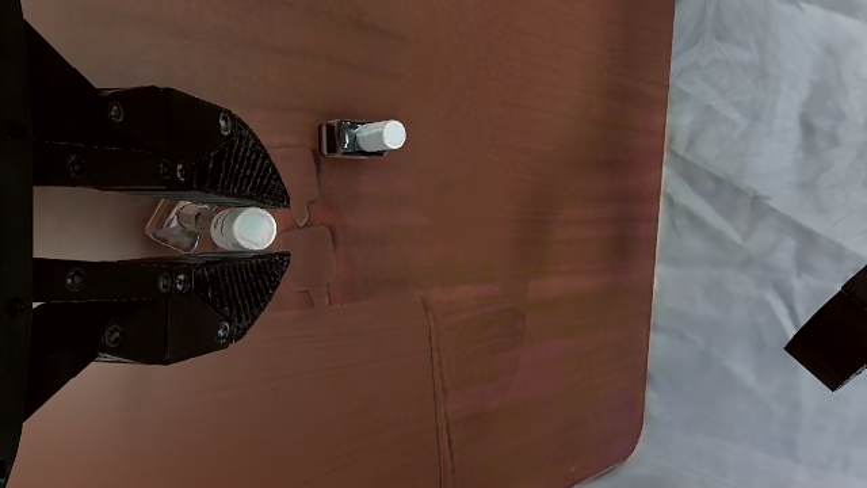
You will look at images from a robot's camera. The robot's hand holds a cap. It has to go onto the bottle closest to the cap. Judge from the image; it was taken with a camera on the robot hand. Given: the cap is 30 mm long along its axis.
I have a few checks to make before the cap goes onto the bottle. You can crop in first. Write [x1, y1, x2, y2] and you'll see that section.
[140, 150, 280, 290]
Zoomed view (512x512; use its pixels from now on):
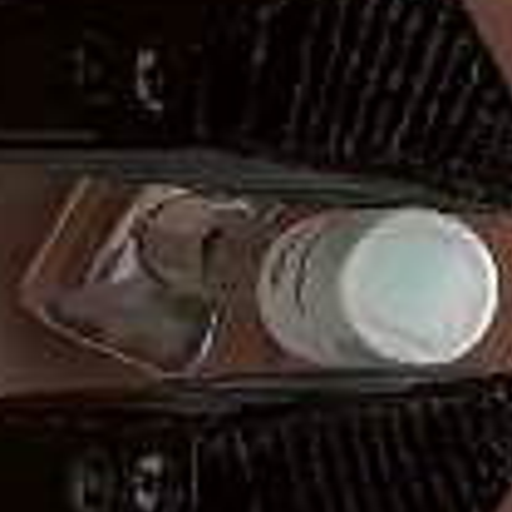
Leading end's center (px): (335,290)
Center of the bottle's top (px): (237,255)
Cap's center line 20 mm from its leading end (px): (389,289)
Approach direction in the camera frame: [-0.61, -0.10, 0.79]
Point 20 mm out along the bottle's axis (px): (279,266)
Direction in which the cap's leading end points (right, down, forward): [-0.60, -0.02, 0.80]
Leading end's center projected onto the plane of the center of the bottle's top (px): (254,268)

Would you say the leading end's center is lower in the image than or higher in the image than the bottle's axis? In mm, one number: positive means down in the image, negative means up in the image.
2

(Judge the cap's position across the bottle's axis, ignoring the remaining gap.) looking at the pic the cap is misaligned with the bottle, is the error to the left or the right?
to the right

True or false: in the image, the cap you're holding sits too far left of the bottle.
False

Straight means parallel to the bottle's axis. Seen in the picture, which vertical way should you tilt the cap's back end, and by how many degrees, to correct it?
Down, 5°

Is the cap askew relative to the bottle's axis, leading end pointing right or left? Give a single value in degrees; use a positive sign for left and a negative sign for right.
0
